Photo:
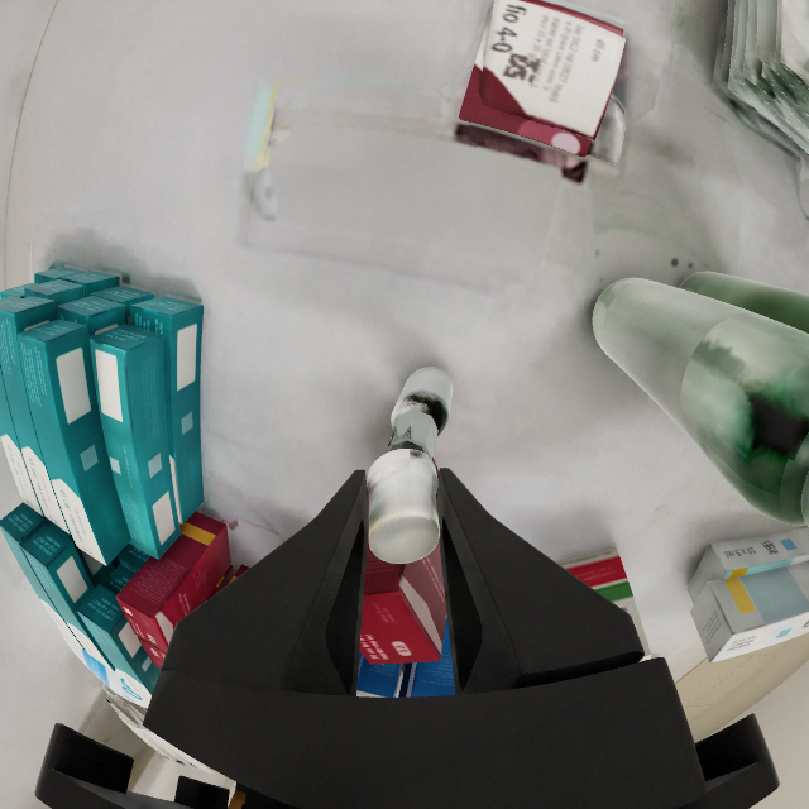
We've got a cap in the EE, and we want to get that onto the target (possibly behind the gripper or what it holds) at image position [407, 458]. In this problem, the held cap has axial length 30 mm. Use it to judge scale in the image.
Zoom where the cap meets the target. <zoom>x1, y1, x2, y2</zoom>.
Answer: <zoom>300, 370, 530, 600</zoom>
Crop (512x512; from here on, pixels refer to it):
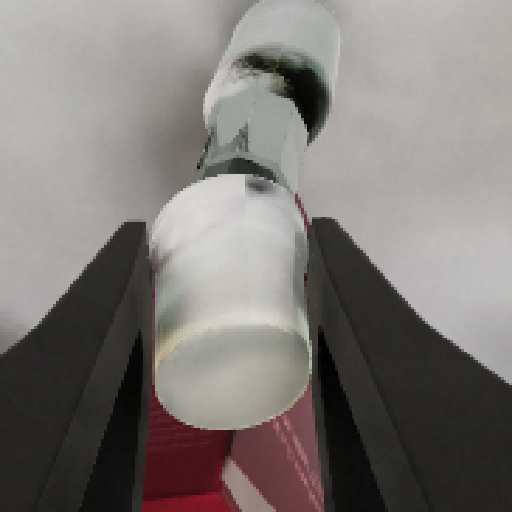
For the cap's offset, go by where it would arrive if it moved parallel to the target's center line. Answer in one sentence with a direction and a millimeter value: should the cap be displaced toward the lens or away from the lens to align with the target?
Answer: It should be displaced 4 mm away from the lens.
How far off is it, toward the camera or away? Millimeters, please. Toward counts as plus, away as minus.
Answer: +4 mm
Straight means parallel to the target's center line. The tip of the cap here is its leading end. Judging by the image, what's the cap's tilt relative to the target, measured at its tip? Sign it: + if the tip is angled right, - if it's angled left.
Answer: -10.9°
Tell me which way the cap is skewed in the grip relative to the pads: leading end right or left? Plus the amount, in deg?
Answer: left, 1.1°
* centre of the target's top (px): [239, 196]
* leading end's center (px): [226, 235]
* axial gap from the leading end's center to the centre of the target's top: 17 mm
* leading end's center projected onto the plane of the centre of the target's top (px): [244, 177]
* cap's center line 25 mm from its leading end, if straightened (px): [189, 350]
